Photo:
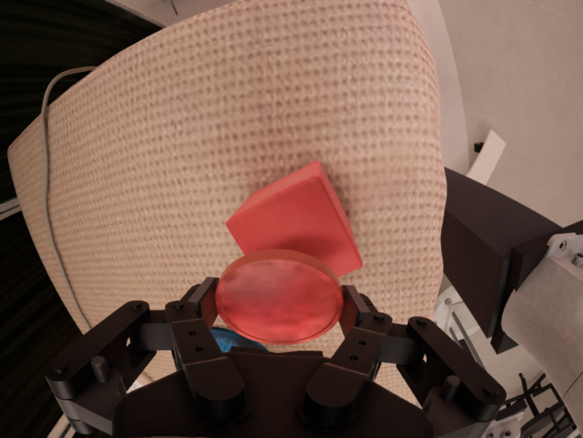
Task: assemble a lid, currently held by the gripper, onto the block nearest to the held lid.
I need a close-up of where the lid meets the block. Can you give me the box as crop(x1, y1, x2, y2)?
crop(170, 110, 460, 400)
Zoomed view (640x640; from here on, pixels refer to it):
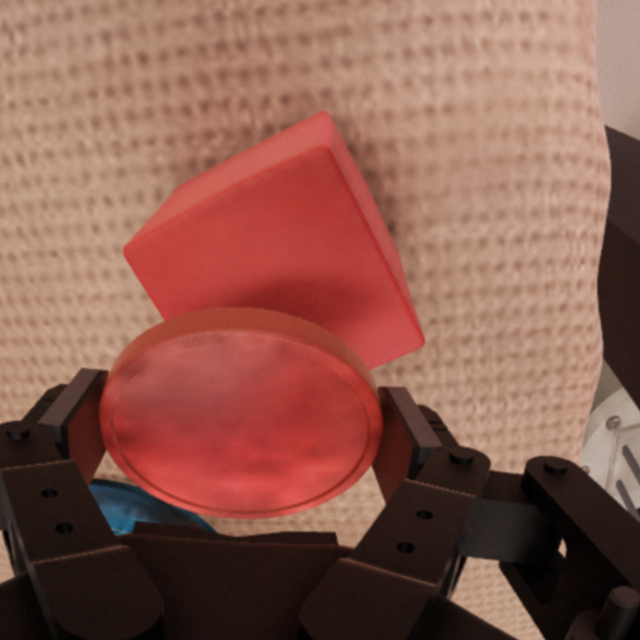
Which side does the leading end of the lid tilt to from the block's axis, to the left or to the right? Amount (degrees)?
left, 6°
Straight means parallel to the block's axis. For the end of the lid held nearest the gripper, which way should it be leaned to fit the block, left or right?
left
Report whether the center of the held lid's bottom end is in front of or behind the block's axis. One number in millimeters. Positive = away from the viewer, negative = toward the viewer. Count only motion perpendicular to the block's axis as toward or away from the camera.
15.0
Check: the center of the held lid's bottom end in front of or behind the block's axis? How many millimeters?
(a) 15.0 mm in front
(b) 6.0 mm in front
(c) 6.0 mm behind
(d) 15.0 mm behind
d
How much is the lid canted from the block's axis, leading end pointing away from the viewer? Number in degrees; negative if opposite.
-7
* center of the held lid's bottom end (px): (241,417)
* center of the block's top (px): (273,300)
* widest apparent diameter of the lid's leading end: 275 px
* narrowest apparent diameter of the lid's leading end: 189 px
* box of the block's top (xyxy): [115, 139, 428, 424]
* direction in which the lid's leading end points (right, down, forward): [0.01, -0.49, 0.87]
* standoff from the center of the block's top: 39.1 mm
